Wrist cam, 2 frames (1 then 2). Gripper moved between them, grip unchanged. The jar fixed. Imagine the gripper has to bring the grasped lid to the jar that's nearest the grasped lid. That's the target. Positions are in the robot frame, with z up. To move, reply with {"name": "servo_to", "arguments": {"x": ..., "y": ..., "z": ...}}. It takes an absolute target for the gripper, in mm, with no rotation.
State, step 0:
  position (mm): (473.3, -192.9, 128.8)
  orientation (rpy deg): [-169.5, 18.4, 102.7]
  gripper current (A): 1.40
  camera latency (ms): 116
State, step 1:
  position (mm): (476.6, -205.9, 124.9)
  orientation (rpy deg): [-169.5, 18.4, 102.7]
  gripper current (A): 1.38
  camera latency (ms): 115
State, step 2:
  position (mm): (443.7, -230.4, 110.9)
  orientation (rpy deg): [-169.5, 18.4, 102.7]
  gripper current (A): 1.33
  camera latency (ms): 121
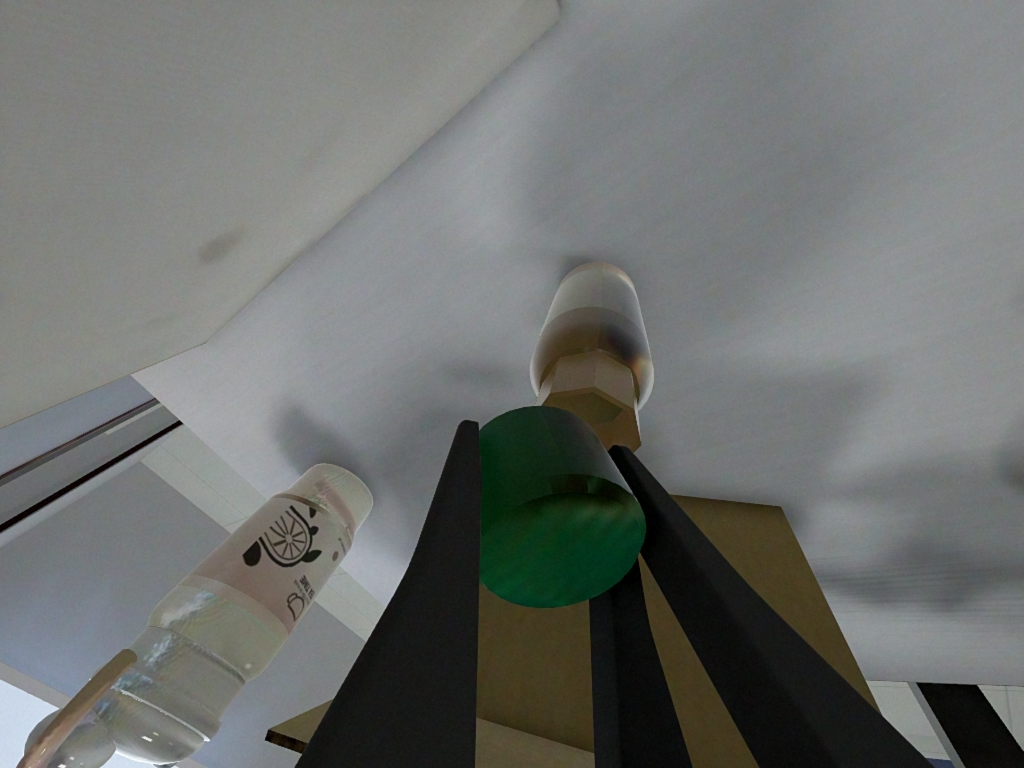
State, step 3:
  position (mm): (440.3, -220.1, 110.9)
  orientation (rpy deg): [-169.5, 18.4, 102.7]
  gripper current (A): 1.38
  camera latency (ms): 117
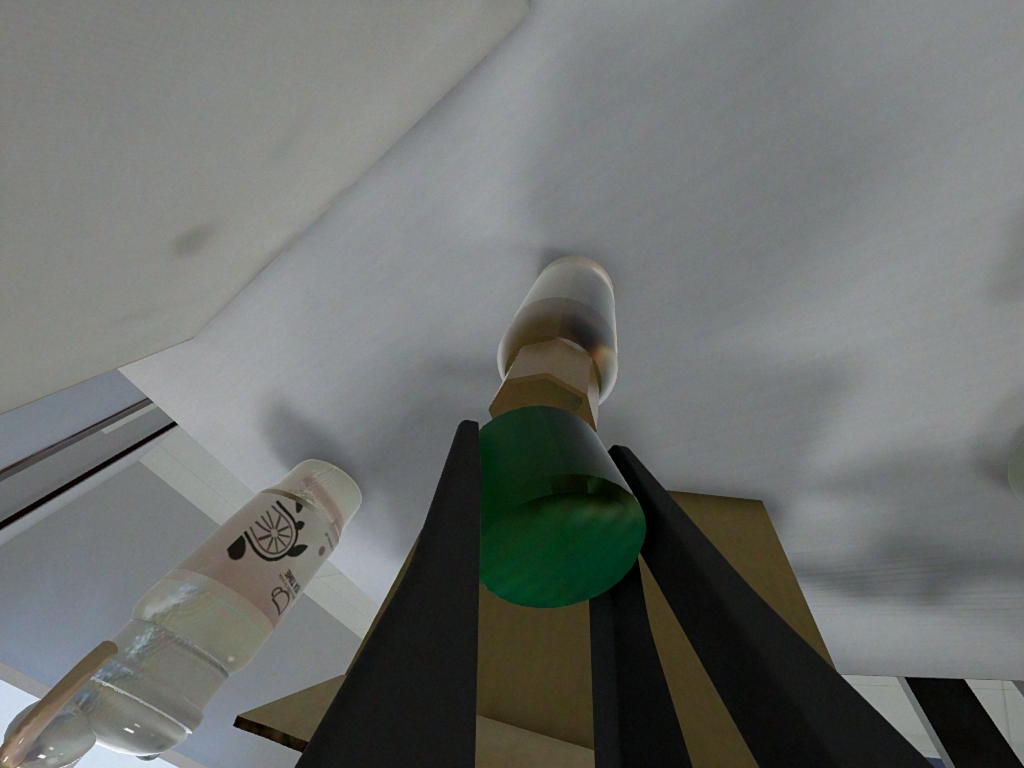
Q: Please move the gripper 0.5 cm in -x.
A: {"name": "servo_to", "arguments": {"x": 435.3, "y": -220.1, "z": 110.9}}
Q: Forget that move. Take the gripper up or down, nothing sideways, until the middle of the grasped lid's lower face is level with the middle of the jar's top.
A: {"name": "servo_to", "arguments": {"x": 440.3, "y": -220.1, "z": 99.9}}
